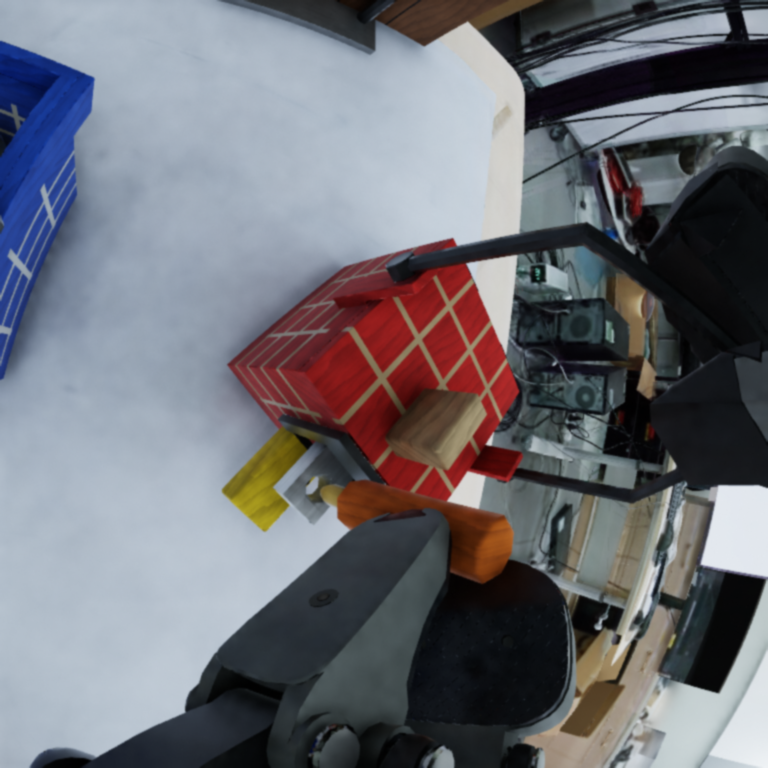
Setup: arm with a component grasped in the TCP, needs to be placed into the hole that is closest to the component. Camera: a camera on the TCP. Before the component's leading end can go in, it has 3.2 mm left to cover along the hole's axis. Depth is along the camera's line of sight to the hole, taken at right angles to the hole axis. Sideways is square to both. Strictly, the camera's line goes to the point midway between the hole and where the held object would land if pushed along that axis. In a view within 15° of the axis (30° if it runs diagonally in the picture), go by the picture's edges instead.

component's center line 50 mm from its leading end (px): (460, 539)
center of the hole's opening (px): (318, 489)
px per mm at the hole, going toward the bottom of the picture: 3.3
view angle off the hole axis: 36 deg
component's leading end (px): (324, 491)
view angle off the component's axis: 36 deg

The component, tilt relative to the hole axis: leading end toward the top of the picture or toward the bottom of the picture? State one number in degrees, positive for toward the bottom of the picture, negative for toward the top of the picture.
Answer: 4

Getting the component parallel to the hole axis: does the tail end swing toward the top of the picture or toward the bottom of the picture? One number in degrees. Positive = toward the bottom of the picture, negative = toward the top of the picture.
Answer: 4
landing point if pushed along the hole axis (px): (318, 488)
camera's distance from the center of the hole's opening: 12.1 cm
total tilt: 4 deg
